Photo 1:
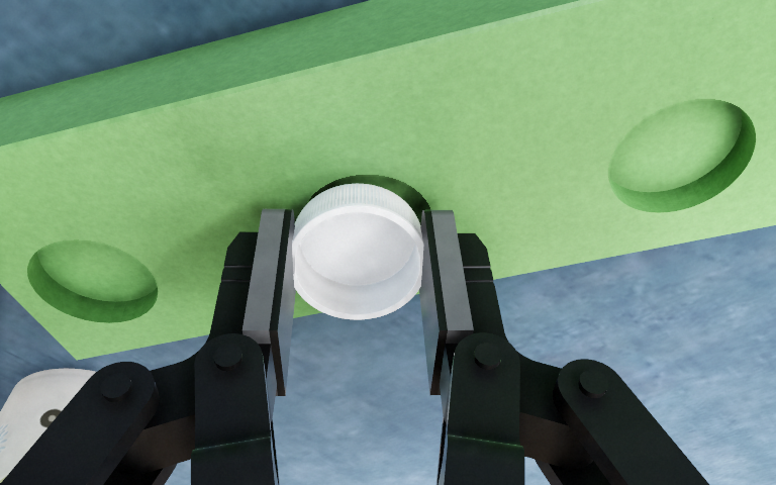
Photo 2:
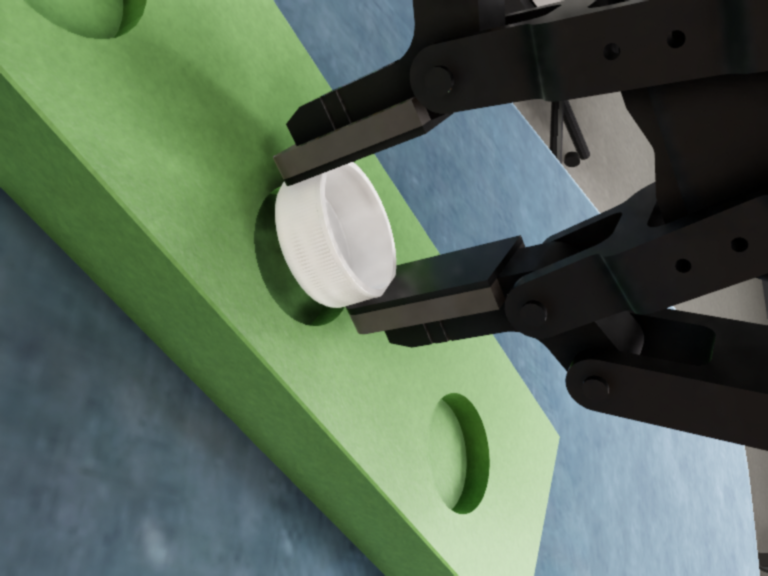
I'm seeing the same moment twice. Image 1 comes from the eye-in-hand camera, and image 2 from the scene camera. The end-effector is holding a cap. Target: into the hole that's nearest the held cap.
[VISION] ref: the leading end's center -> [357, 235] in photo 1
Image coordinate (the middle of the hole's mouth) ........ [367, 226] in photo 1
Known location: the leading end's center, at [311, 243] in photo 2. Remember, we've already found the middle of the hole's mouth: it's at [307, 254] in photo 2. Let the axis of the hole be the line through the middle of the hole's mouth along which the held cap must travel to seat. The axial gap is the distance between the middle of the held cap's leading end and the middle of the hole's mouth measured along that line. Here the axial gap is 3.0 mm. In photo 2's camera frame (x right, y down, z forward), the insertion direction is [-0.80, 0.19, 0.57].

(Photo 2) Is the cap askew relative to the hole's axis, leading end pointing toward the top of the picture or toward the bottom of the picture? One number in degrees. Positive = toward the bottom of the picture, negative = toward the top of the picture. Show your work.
Leading end at [311, 243]
10 mm back along its center line: [349, 229]
If it were straight, that would be at [345, 232]
The difference has a component of 2.1 px toward the top of the picture
At about 4.56 px/mm, that's 2.1 / 4.56 = 0.5 mm
Its rear end leans asin(0.5 / 10) = 3° that way, so its leading end points toward the bottom of the picture
=> 3
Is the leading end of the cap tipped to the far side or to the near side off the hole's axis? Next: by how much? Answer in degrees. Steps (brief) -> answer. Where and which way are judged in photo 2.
If it were straight, the cap would be seen about 51° from end-on
It's seen about 62° from end-on
Its rear end leans 62 - 51 = 11° to the far side, so its leading end points to the near side
=> 11° to the near side
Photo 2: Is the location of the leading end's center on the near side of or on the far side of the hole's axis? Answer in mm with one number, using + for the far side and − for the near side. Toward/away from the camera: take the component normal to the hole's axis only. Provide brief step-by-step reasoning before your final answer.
Photo 2: leading end at [311, 243], hole at [307, 254]
Photo 1: leading end at [357, 235], hole at [367, 226]
Let g be the gap along the axis, d the offset away from photo 2's camera, and s the offset downward in photo 2
s ≈ -2.2 mm
In photo 2 it looks 1.7 mm out along the axis: 0.77 g + 0.64 d + 0.01 s = 1.7
In photo 1 it looks 2.2 mm out along the axis: 0.69 g - 0.7 d + 0.2 s = 2.2
Solving: g = 3.0 mm, d = -0.9 mm
=> -0.9
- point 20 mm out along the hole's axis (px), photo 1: [368, 286]
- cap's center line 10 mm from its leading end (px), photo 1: [357, 258]
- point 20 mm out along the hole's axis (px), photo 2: [376, 234]
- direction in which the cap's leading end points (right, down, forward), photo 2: [-0.87, 0.27, 0.41]
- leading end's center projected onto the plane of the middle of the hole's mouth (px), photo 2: [301, 246]
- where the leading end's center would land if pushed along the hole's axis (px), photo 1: [357, 227]
